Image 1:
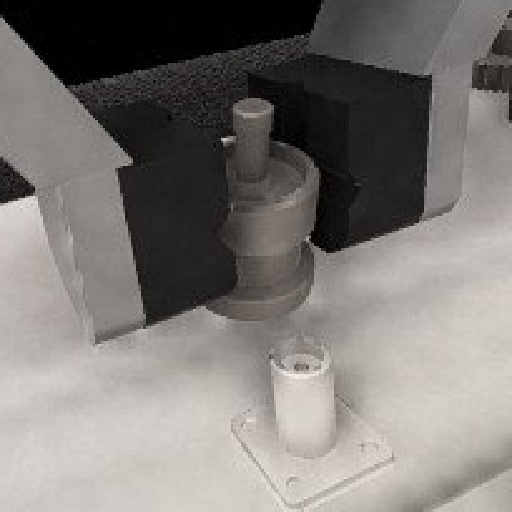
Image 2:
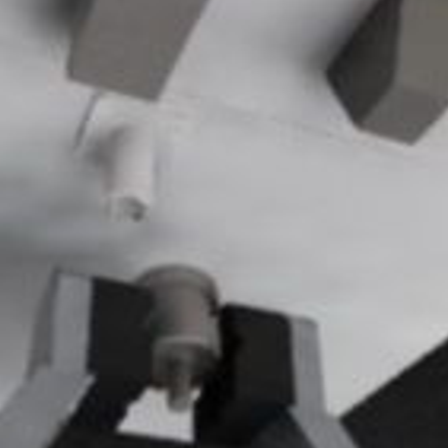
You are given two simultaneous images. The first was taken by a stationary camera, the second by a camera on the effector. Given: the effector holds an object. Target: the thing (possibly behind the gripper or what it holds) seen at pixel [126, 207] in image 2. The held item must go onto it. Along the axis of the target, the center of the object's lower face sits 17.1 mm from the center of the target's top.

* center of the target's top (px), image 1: [299, 355]
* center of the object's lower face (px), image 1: [248, 276]
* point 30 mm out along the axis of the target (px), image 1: [281, 150]
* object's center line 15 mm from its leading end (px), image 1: [251, 169]
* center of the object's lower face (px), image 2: [172, 294]
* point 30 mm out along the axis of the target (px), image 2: [117, 366]
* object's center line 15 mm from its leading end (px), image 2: [177, 367]
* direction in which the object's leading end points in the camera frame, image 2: [-0.07, -0.72, 0.69]
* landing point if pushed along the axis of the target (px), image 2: [174, 208]
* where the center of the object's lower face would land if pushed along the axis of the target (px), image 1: [262, 388]
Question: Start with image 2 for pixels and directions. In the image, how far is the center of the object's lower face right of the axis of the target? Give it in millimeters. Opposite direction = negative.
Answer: 8
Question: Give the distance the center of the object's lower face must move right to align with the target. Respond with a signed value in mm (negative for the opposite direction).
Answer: -8
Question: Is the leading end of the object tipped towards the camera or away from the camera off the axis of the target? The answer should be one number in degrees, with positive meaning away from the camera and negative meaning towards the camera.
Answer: 13
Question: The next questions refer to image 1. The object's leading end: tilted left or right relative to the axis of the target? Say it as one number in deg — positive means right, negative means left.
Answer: -7
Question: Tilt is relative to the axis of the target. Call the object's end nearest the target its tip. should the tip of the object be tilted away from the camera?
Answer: no
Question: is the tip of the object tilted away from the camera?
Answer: yes
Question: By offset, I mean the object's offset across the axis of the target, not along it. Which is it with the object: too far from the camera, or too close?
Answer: Too close to the camera, 6 mm.
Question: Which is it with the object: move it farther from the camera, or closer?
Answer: Move it farther from the camera, 6 mm.
